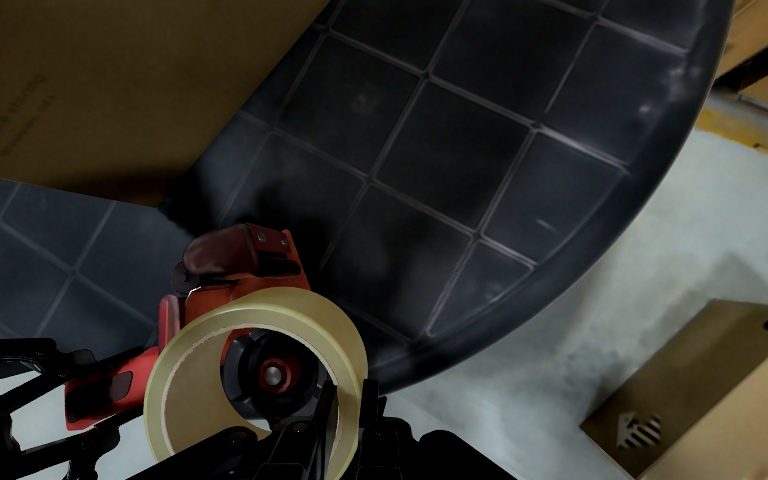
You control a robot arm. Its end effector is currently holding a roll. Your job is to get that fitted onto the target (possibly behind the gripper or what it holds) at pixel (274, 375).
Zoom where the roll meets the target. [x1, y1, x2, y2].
[150, 230, 390, 470]
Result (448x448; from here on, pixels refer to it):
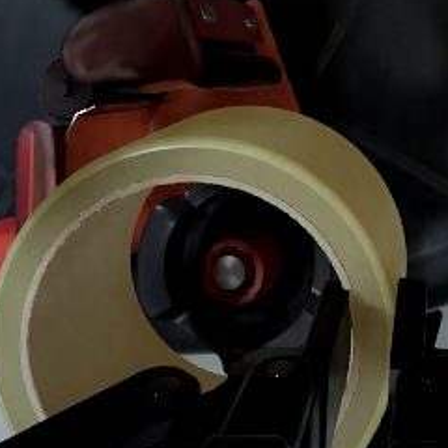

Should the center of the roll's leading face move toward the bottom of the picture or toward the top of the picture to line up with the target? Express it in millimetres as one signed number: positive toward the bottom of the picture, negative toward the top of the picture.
7.6

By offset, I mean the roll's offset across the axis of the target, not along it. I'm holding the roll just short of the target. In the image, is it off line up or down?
up

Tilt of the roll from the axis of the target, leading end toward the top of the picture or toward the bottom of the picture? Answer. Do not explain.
up

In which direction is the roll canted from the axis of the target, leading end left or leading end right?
left

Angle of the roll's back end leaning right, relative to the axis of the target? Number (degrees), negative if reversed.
7
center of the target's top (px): (232, 272)
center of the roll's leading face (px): (251, 259)
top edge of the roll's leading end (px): (251, 105)
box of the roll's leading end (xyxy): [96, 105, 406, 411]
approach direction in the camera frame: [0.12, 0.09, 0.99]
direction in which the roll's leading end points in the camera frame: [-0.01, -0.01, 1.00]
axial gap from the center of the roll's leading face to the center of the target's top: 9.7 mm
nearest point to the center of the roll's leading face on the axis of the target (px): (218, 282)
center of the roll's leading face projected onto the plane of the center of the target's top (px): (263, 250)
